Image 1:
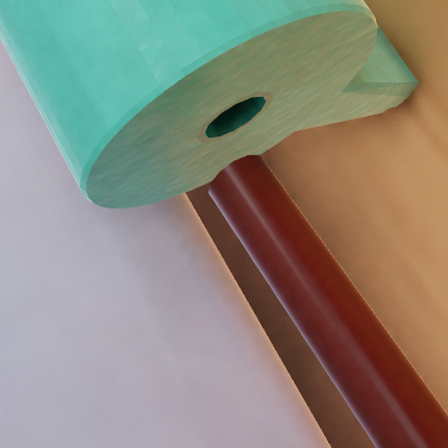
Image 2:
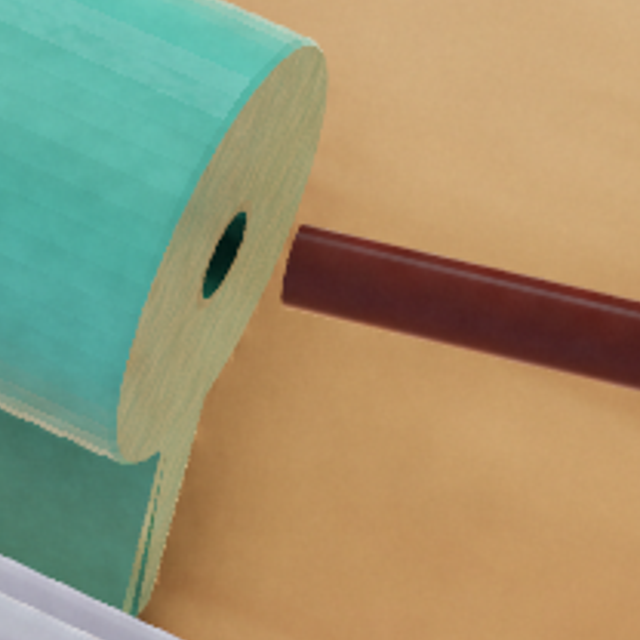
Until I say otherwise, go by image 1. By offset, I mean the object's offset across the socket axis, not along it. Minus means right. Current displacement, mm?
3.1 mm

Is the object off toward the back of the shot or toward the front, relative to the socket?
Toward the front

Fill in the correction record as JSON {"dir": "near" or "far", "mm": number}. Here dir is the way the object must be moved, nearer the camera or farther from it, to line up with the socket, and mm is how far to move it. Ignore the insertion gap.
{"dir": "far", "mm": 1.8}

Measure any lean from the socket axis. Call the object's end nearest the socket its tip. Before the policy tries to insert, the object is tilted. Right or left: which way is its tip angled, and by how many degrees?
Left, 3 degrees

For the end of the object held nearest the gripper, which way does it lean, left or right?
right

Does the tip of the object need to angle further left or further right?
Further right

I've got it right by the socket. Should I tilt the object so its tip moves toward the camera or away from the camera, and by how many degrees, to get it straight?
Tip toward the camera, 11°
